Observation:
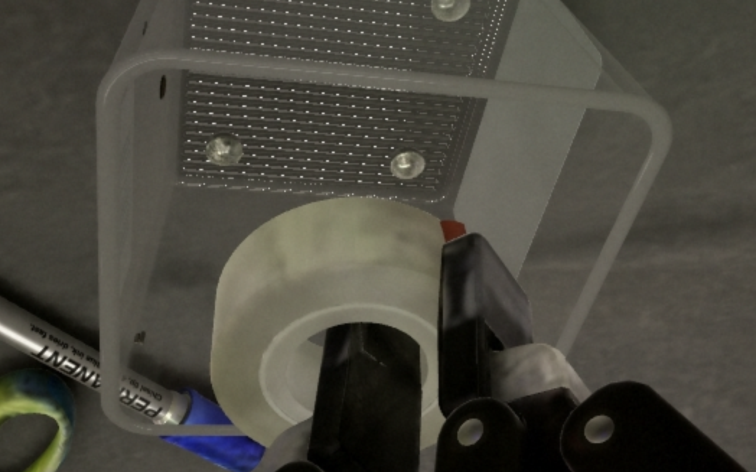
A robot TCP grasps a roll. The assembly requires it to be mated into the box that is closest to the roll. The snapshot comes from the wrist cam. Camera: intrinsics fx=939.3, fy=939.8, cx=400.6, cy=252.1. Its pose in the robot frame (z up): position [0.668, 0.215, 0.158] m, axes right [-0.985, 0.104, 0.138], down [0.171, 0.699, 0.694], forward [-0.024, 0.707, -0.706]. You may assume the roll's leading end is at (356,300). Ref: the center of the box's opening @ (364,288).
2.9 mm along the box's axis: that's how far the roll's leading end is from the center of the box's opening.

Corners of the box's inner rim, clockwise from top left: (117,63), (670,115), (518,430), (117,427)
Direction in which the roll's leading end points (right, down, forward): [-0.09, -0.63, 0.77]
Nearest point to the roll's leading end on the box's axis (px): (365,299)
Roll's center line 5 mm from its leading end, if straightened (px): (358,319)
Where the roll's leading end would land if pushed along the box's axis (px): (354,289)
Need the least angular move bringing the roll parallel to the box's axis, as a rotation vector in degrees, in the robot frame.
[-5, -2, 0]
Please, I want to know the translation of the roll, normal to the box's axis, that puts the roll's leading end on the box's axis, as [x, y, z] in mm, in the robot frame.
[-1.9, 0.2, 0.0]
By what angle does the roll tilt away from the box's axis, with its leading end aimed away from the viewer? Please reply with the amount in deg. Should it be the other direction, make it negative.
5
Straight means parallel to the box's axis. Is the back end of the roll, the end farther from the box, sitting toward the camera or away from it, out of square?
Toward the camera
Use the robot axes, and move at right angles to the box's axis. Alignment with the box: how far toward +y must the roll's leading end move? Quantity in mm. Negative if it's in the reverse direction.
0.2
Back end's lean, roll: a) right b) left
b
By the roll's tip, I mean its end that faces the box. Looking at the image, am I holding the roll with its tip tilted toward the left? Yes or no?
No
